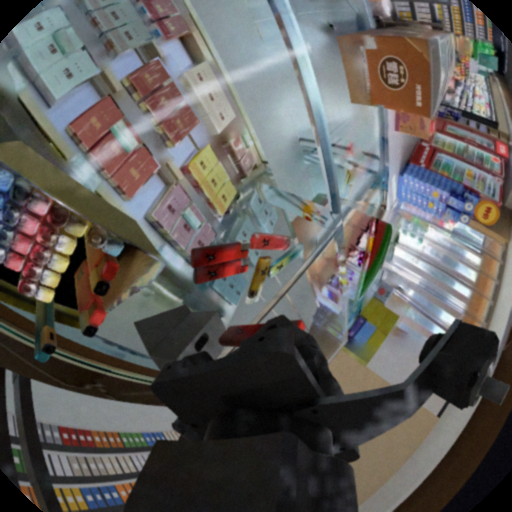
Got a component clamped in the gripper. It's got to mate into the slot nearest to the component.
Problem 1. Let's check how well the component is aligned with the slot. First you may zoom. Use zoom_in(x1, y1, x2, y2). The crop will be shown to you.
zoom_in(160, 270, 270, 380)
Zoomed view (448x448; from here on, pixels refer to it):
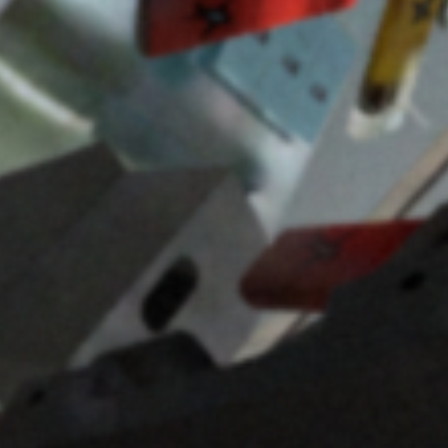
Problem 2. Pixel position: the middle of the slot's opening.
[170, 293]
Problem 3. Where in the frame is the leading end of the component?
[270, 267]
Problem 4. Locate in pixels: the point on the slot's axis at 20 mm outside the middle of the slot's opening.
[232, 297]
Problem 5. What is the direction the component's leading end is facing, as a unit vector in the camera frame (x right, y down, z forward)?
[-0.73, 0.25, 0.64]
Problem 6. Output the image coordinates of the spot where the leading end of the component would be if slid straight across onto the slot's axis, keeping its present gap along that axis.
[270, 298]
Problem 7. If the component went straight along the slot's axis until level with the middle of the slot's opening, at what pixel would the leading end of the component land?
[170, 264]
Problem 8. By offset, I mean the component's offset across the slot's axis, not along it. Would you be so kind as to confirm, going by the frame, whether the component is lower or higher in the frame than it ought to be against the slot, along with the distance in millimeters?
Higher, 7.2 mm
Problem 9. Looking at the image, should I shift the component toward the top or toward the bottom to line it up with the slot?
Shift it toward the bottom of the image.
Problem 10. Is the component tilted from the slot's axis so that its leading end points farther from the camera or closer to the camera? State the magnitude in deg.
Farther, 14 degrees
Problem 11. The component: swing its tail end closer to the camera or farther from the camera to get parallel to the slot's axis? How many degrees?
Farther, 14 degrees
